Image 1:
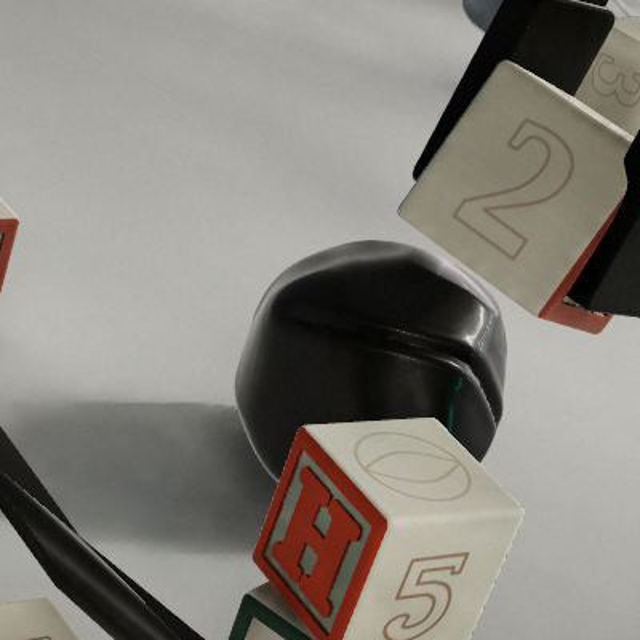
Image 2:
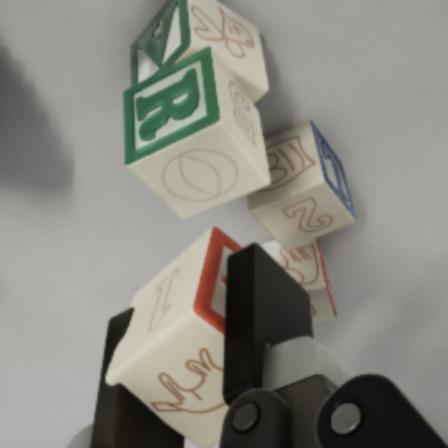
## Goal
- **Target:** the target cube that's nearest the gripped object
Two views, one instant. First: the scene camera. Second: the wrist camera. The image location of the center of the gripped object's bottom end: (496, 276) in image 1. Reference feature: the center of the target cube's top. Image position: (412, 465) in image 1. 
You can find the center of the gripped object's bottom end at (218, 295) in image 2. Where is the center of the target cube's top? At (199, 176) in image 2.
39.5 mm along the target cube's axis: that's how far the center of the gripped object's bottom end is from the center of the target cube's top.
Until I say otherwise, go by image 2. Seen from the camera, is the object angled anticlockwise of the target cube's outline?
Yes

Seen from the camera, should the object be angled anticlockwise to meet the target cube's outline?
No

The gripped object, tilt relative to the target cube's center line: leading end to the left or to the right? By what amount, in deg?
11° right

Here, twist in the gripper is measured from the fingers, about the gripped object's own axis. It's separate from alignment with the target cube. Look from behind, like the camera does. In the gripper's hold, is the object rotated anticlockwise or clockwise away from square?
It's rotated anticlockwise by 11 degrees.

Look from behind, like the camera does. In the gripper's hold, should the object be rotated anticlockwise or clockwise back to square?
It should be rotated clockwise by 11 degrees.

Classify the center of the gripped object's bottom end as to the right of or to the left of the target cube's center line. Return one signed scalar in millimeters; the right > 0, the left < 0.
1.6

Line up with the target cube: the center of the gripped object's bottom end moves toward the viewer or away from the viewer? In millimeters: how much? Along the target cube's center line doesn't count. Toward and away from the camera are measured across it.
1.0 mm away

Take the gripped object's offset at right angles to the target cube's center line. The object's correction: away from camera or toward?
Away from the camera.

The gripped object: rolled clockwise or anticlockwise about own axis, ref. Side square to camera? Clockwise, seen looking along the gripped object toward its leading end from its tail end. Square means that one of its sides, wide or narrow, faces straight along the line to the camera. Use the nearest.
Clockwise

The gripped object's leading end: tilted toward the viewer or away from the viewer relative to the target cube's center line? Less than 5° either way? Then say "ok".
Away

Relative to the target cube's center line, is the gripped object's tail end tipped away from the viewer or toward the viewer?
Toward

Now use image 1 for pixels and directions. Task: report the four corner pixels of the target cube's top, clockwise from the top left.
(296, 422), (435, 413), (530, 510), (387, 522)

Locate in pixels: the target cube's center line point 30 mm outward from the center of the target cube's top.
(470, 319)

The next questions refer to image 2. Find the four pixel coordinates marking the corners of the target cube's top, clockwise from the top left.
(122, 166), (220, 119), (273, 185), (182, 224)

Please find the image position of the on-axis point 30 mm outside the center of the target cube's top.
(208, 266)

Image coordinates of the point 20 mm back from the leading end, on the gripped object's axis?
(207, 354)

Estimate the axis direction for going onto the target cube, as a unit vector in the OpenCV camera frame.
[-0.05, -0.81, 0.58]

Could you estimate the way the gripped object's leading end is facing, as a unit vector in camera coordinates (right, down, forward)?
[0.18, -0.60, 0.78]

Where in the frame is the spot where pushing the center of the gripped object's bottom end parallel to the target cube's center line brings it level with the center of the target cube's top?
(205, 173)

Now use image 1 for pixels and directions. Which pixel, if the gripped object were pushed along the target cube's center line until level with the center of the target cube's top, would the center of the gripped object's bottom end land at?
(419, 472)
